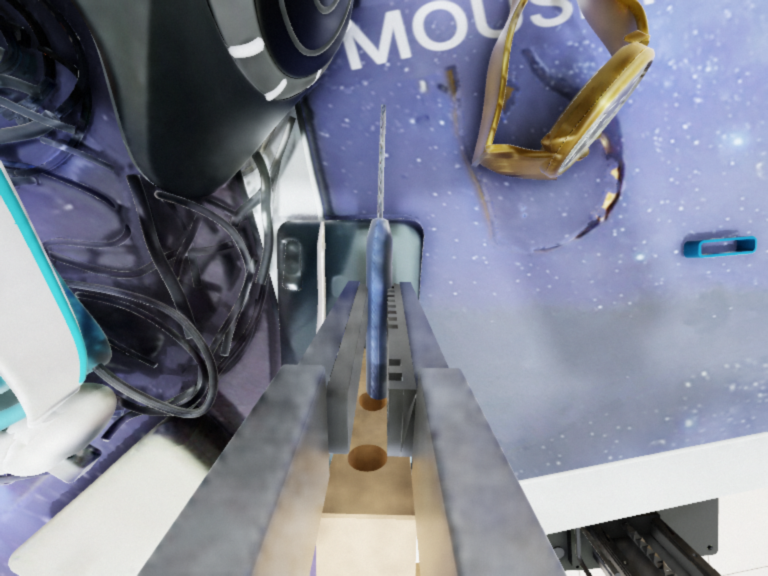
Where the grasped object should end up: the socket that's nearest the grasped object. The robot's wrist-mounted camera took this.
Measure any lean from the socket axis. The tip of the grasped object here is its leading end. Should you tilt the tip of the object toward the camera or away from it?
toward
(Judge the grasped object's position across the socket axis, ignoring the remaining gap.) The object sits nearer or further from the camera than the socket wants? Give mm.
Nearer, 4.7 mm.
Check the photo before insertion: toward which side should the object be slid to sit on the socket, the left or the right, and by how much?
The left, 1.8 mm
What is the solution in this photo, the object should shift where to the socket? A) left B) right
A
